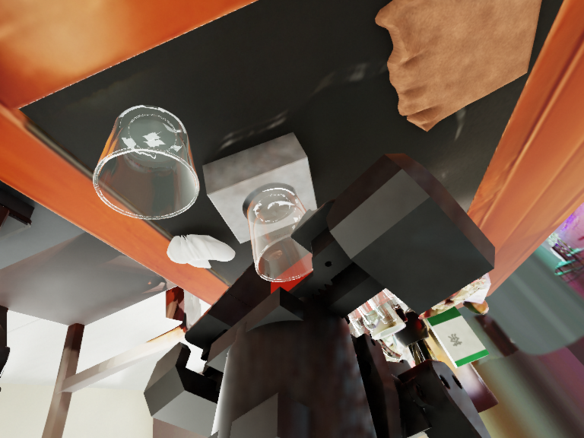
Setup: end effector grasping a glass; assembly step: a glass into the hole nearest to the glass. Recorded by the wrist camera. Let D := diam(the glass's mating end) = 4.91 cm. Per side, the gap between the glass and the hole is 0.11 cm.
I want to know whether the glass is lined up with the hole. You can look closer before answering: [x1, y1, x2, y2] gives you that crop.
[200, 120, 340, 260]
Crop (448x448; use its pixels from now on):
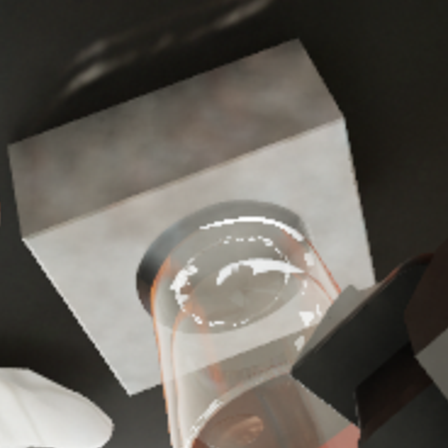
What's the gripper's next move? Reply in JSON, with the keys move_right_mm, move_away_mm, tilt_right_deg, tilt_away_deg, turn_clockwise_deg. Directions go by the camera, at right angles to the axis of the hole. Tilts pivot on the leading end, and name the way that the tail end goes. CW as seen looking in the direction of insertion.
{"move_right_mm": -0.5, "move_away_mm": 0.4, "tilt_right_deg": -1, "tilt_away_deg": 5, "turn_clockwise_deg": 0}
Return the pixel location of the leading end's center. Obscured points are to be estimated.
[232, 281]
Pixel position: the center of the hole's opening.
[227, 272]
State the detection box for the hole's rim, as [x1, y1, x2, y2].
[135, 200, 315, 334]
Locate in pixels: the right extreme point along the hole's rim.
[314, 240]
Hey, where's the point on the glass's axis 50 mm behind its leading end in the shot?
[287, 419]
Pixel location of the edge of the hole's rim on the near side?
[203, 207]
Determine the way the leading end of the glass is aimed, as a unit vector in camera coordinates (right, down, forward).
[-0.31, -0.67, 0.67]
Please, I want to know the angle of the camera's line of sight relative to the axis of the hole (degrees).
48°
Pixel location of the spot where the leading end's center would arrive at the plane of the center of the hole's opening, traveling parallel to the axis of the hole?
[228, 270]
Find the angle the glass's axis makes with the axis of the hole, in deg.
5°
